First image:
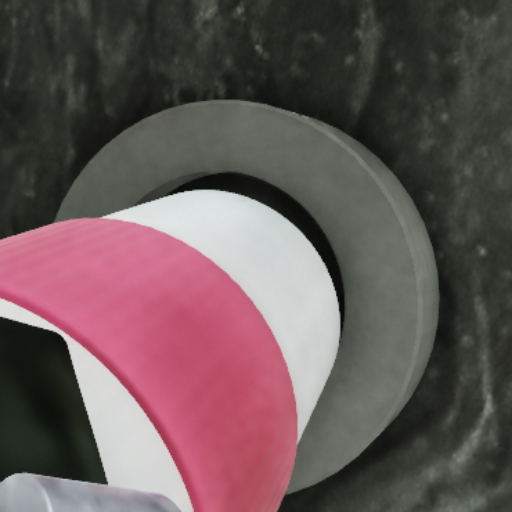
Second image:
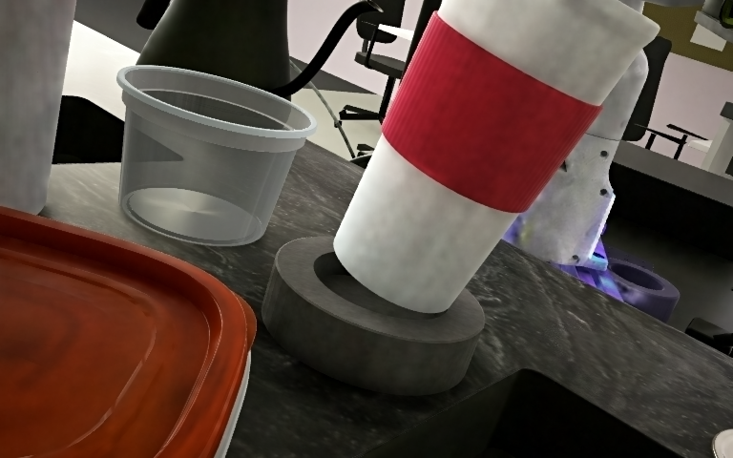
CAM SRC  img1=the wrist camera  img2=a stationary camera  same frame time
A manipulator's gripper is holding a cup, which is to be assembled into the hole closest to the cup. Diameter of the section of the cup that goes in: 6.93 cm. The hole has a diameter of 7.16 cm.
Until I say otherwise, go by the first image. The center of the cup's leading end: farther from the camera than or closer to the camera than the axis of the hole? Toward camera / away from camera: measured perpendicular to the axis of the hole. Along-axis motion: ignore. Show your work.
The first image: leading end at x=214, y=313, hole at x=214, y=300
The second image: leading end at x=392, y=270, hole at x=381, y=283
Let g be the gap along the axis, d the offset away from the first image's camera, and s the offset downward in the first image
s ≈ 3.3 mm
In the first image it looks 0.8 mm out along the axis: 0.36 g + 0.93 d - 0.02 s = 0.8
In the second image it looks 7.7 mm out along the axis: 0.92 g - 0.38 d = 7.7
Solving: g = 7.5 mm, d = -2.0 mm
Answer: closer
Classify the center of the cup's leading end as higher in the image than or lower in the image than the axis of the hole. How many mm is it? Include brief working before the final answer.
Leading end at x=214, y=313, hole at x=214, y=300
Gap along the axis ≈ 7.5 mm
Pushed straight in, it lands at x=223, y=310
Its miss has a component of 11.9 px down in the image
Scale that way ≈ 3.66 px/mm
Offset = 11.9 / 3.66 = 3.3 mm
Answer: lower, 3.3 mm
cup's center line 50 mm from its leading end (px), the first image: x=139, y=378
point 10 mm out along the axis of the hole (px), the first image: x=201, y=304
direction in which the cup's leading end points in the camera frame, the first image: [0.44, -0.22, 0.87]
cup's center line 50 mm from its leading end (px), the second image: x=441, y=189
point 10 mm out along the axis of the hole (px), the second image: x=387, y=265
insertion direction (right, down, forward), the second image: [-0.29, 0.90, 0.32]
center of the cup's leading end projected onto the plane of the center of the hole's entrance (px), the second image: x=388, y=283
